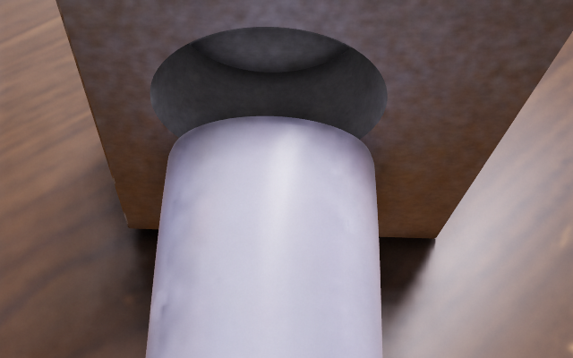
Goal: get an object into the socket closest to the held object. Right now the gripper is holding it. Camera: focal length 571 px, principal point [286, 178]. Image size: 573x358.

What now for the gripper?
Swing the object's back end 7.4° nearer to the camera, pivoting on its leading end. Shift the object 11 mm nearer to the camera. Then slide it straight in.
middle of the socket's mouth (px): [269, 104]
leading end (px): [271, 158]
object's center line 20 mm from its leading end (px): [268, 270]
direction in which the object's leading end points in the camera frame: [0.02, -0.90, 0.43]
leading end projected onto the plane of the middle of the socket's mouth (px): [272, 144]
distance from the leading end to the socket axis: 11 mm
